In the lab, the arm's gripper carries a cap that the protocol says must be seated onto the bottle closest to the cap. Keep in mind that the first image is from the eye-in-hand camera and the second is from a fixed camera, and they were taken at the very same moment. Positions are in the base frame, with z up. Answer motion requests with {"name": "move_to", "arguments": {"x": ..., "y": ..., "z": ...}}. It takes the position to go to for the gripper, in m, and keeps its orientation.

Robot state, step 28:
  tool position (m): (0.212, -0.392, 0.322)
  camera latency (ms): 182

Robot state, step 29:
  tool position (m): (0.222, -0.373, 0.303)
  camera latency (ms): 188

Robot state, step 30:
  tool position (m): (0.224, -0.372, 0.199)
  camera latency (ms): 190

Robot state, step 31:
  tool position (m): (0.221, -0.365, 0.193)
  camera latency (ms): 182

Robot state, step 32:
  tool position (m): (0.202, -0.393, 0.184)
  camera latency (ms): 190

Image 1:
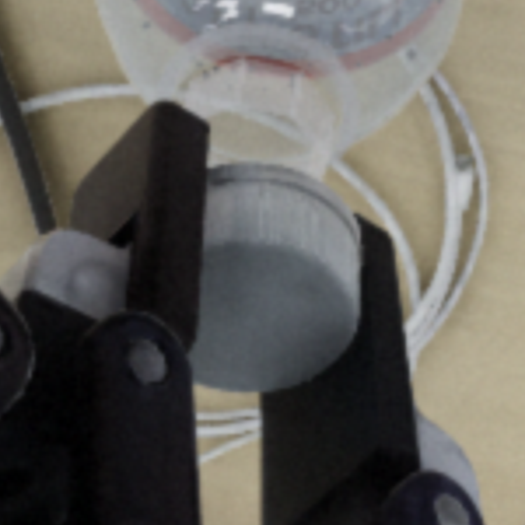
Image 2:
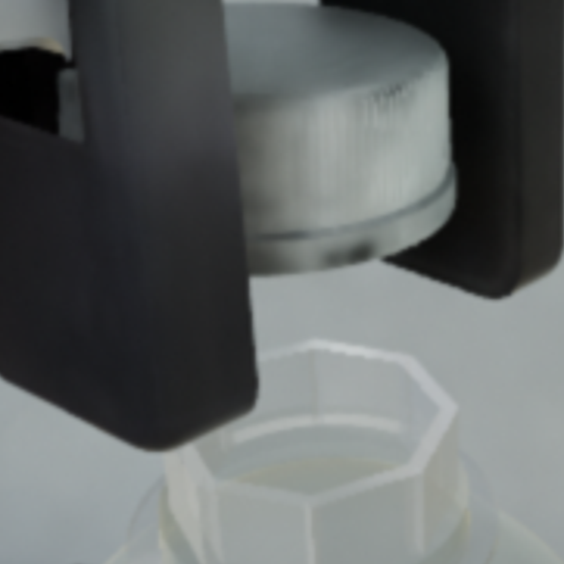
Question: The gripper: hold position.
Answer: {"name": "move_to", "arguments": {"x": 0.202, "y": -0.393, "z": 0.184}}
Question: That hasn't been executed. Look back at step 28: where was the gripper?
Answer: (0.212, -0.392, 0.322)
